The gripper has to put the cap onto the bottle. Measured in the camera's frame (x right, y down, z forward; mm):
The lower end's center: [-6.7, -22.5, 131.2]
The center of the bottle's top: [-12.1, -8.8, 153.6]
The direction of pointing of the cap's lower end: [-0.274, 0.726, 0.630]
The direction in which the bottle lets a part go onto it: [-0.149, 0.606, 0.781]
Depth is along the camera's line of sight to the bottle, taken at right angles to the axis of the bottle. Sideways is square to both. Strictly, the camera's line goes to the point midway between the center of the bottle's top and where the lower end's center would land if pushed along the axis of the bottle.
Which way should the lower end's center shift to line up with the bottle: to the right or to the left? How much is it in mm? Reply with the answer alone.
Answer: Left, 2 mm
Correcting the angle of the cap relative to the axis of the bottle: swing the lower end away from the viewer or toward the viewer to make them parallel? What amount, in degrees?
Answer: Away, 11°
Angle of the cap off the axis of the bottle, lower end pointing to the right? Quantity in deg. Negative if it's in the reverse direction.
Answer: -7
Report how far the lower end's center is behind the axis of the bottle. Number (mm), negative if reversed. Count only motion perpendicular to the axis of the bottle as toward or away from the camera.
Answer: -3
